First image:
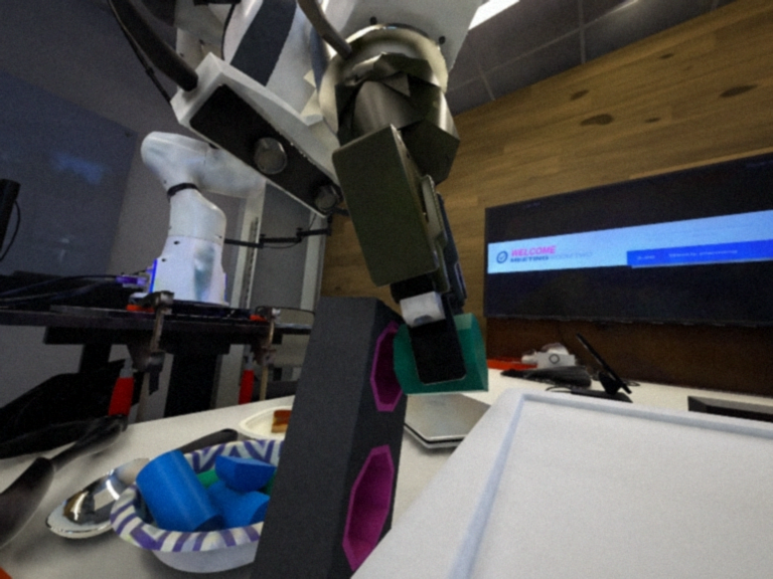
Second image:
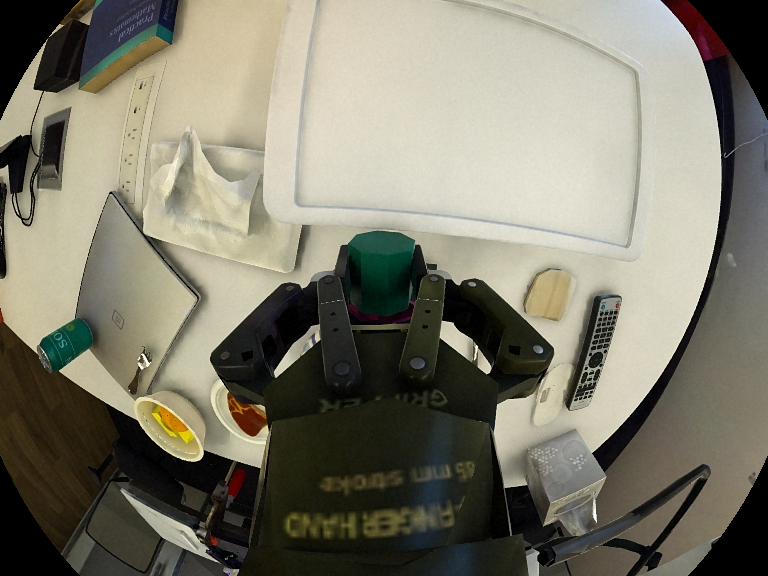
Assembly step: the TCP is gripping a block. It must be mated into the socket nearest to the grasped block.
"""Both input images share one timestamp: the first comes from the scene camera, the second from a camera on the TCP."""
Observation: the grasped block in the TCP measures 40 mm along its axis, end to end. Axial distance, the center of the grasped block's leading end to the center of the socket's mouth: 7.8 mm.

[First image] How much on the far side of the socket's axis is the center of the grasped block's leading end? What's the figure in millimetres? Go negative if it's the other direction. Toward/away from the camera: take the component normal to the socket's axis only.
+2
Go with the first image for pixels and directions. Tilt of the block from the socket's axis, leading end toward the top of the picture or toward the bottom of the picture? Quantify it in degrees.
down, 11°
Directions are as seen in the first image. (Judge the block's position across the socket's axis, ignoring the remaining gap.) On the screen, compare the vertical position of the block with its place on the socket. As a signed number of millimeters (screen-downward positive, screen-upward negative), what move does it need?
+4 mm
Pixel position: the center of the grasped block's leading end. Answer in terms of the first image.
(407, 359)
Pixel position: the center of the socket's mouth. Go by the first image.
(392, 365)
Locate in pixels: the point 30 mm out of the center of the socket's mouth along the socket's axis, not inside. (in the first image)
(445, 372)
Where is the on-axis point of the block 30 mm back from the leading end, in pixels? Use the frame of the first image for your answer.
(461, 354)
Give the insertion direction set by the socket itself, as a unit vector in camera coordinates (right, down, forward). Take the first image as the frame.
[-0.90, 0.00, 0.43]
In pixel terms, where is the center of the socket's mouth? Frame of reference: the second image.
(384, 307)
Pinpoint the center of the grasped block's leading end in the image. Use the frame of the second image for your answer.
(381, 298)
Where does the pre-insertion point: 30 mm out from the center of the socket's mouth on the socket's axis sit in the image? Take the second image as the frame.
(385, 264)
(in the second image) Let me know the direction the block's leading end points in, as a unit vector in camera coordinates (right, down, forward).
[-0.02, 0.86, 0.51]
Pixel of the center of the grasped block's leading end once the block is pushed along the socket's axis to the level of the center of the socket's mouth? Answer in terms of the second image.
(381, 309)
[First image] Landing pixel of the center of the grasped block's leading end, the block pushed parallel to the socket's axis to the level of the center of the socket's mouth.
(394, 358)
